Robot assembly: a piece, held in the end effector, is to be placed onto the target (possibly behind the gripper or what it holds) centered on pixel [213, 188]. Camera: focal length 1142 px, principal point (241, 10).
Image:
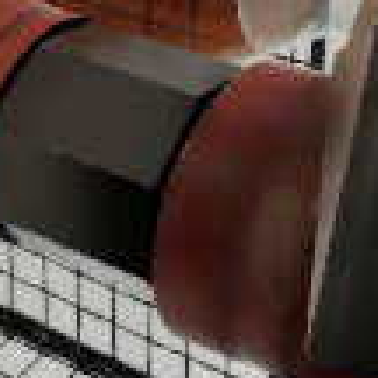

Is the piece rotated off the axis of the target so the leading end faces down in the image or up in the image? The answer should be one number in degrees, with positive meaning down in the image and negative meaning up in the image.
0
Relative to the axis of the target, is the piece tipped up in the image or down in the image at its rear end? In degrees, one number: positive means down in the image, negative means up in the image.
0
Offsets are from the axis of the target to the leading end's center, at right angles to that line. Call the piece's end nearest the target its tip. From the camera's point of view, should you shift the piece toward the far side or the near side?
The near side
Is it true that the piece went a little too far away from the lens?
Yes
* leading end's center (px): (224, 193)
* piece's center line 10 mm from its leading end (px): (304, 223)
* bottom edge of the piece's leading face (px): (173, 334)
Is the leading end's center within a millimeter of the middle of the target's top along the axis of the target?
yes
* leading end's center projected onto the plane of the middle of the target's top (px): (221, 192)
